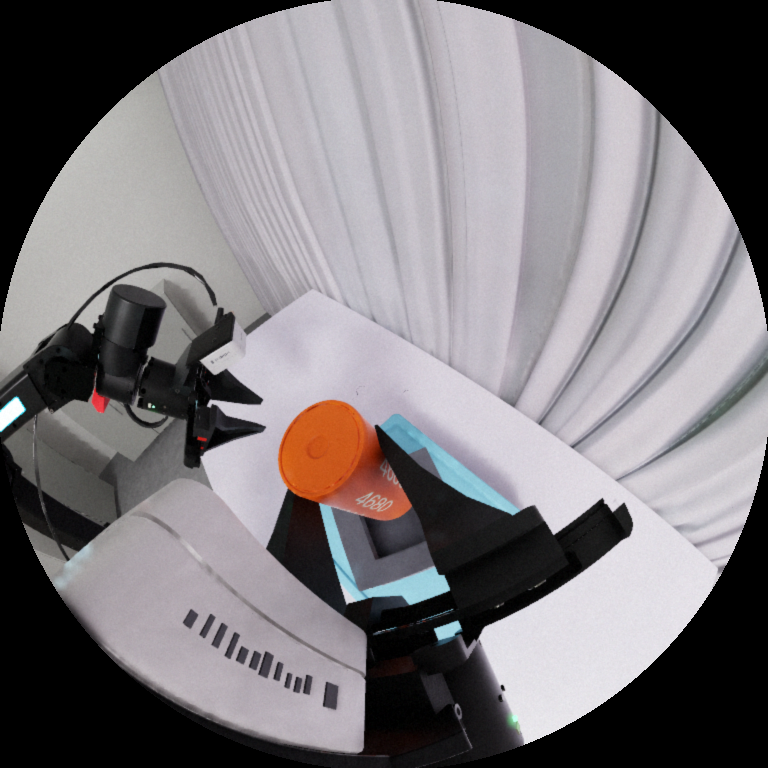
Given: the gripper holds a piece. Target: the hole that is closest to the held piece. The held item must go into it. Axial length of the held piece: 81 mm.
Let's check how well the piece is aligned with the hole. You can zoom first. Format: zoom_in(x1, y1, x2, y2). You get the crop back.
zoom_in(280, 400, 500, 620)
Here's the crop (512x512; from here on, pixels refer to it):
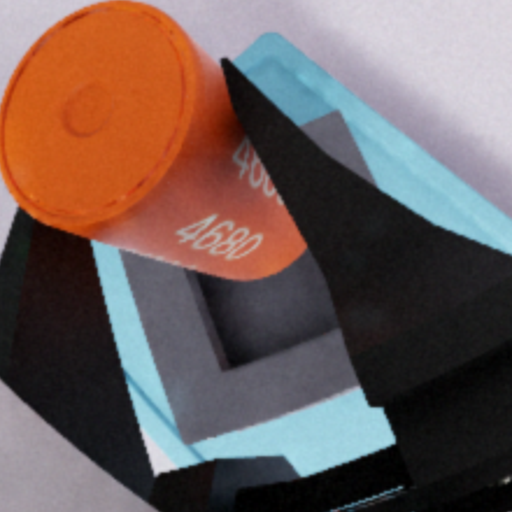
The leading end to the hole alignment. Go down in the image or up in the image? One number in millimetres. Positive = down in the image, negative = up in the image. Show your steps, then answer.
Leading end at (247, 202), hole at (267, 275)
Gap along the axis ≈ 27.2 mm
Pushed straight in, it lands at (261, 222)
Its miss has a component of 53.5 px up in the image
Scale that way ≈ 2.93 px/mm
Offset = 53.5 / 2.93 = 18.3 mm
Answer: 18.3
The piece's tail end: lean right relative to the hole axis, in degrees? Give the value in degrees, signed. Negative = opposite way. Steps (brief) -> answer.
Leading end at (247, 202)
50 mm back along its center line: (164, 155)
If it were straight, that would be at (208, 147)
The difference has a component of 44.7 px left
At about 4.37 px/mm, that's 44.7 / 4.37 = 10.2 mm
Its tail end leans asin(10.2 / 50) = 12° that way, so its leading end points right
Answer: -12
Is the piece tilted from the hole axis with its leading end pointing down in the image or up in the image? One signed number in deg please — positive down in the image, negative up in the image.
-1
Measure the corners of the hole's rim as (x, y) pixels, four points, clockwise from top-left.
(171, 234), (308, 179), (370, 314), (221, 373)
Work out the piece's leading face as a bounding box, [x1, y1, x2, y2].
[176, 128, 324, 280]
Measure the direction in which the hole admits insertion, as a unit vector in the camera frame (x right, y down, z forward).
[0.18, 0.59, 0.79]
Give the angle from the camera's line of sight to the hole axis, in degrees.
11 degrees
